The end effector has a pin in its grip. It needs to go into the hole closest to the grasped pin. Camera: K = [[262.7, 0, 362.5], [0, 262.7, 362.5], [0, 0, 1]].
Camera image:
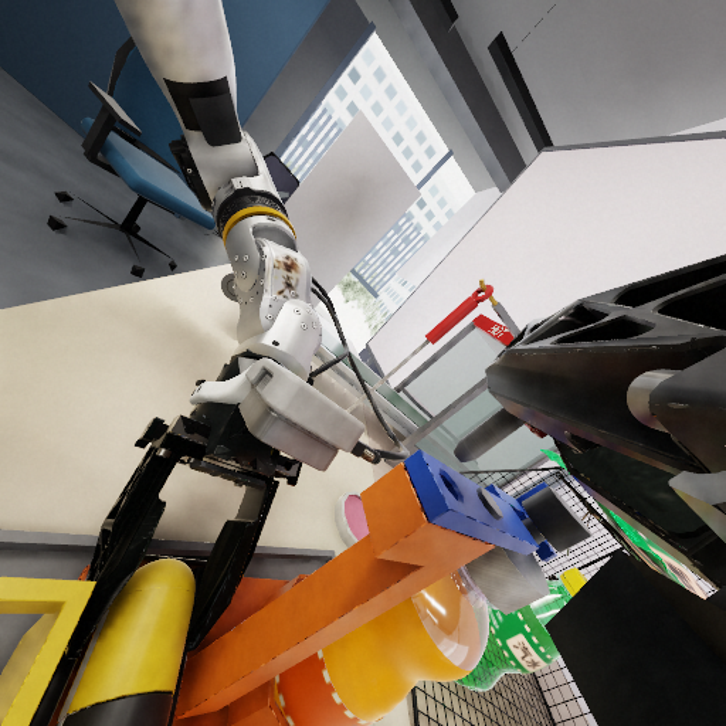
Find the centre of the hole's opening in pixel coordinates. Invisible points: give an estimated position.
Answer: (451, 485)
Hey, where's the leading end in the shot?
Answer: (457, 457)
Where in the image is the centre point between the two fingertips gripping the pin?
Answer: (524, 383)
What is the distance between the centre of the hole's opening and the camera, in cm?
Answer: 8.7 cm
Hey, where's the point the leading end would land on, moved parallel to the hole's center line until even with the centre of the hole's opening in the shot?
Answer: (444, 466)
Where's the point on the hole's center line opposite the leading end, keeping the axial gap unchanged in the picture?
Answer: (465, 475)
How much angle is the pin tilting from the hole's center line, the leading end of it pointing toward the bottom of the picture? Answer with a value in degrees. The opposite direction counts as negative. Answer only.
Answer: 1.1
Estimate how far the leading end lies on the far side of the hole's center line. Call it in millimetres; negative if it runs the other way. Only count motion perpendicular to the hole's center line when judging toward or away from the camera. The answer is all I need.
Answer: 6.3
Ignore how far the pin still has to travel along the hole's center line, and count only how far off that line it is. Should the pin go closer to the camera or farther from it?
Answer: Closer
